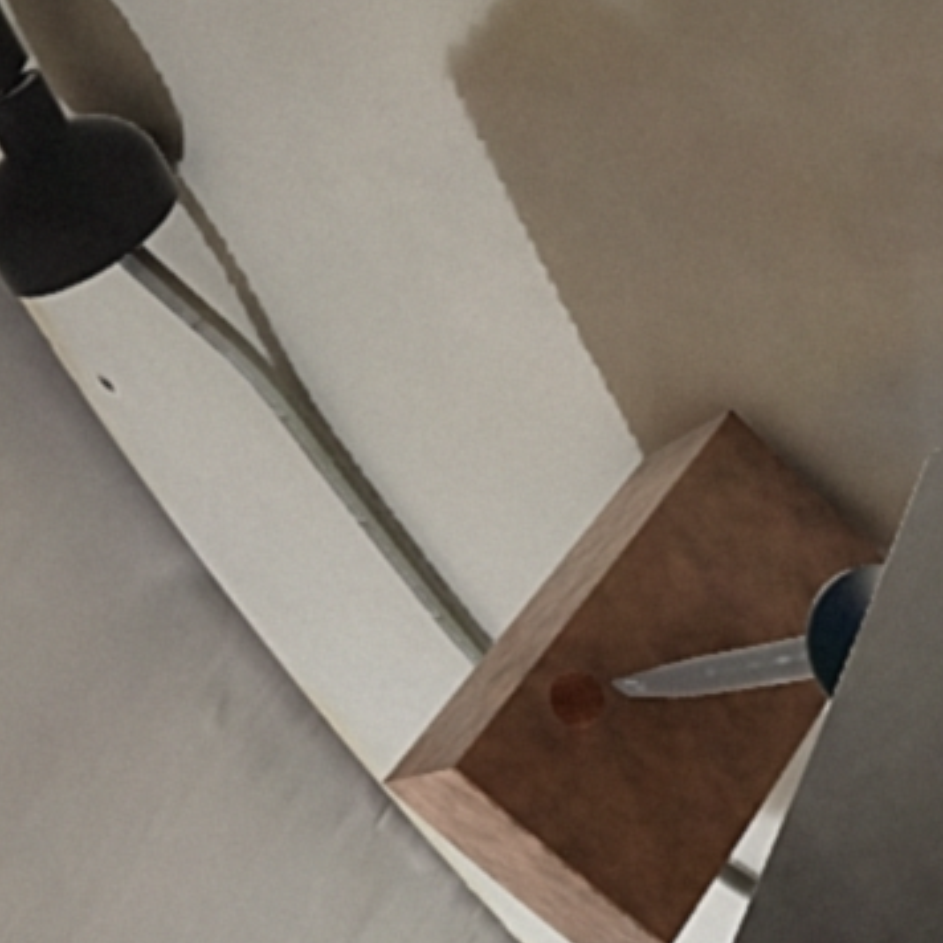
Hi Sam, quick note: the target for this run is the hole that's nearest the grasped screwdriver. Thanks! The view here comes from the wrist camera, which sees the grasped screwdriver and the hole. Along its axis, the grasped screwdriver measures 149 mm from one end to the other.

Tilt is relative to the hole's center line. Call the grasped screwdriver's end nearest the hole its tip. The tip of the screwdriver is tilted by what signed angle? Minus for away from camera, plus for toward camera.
-3°
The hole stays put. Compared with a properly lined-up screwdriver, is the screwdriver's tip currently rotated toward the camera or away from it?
The tip is rotated 3° away from the camera.
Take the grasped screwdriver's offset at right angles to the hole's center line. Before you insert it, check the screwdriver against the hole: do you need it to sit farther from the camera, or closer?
Closer
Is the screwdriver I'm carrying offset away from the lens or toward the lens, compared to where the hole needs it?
It's offset away from the lens.
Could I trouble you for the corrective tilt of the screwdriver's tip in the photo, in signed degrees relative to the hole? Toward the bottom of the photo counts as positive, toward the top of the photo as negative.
+3°
